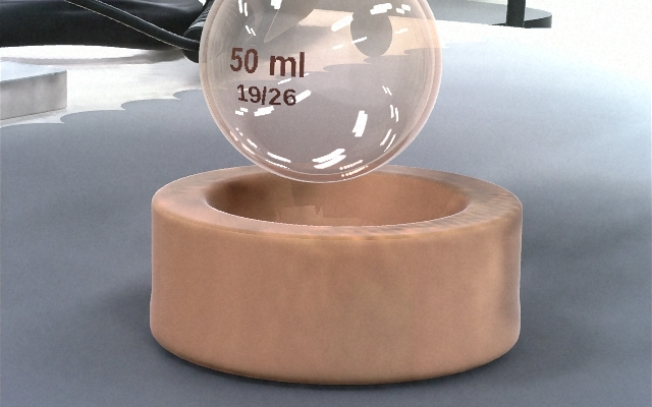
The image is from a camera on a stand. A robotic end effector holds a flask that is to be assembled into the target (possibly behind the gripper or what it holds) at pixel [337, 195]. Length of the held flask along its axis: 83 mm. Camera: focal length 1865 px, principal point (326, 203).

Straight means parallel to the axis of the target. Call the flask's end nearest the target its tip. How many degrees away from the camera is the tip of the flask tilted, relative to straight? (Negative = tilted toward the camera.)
2°
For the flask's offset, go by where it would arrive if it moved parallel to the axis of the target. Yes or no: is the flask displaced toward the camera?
Yes
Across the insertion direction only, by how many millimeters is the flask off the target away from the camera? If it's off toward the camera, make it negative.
-5.1 mm
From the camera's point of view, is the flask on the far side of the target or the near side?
The near side
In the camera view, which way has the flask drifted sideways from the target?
To the left
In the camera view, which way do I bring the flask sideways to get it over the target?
To the right
